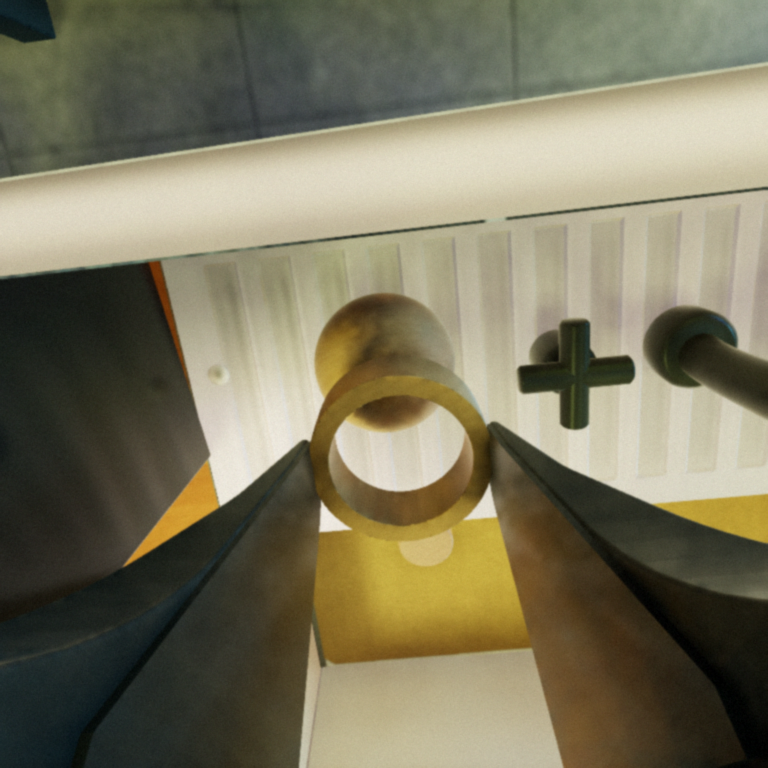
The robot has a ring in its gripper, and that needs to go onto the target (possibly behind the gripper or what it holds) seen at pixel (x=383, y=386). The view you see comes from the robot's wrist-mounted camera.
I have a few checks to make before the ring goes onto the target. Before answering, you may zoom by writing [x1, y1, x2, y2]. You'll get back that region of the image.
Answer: [240, 270, 510, 540]
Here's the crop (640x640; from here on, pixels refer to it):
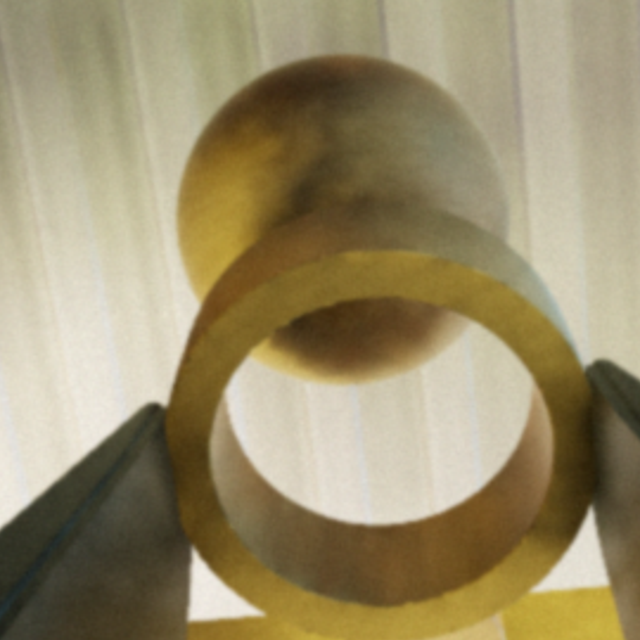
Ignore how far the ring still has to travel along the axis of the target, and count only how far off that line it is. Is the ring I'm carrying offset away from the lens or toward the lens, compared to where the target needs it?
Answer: It's offset away from the lens.
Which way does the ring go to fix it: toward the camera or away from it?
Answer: Toward the camera, 9.2 mm.
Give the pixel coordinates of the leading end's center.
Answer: [378, 389]
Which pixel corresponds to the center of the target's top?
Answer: [340, 275]
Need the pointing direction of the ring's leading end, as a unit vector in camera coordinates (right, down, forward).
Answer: [0.01, -0.33, 0.94]
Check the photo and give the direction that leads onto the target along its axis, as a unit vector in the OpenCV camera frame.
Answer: [0.01, -0.33, 0.94]
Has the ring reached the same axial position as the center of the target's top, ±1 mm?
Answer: No
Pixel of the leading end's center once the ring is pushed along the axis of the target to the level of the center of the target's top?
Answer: [377, 353]
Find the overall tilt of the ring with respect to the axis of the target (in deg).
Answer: 0 deg
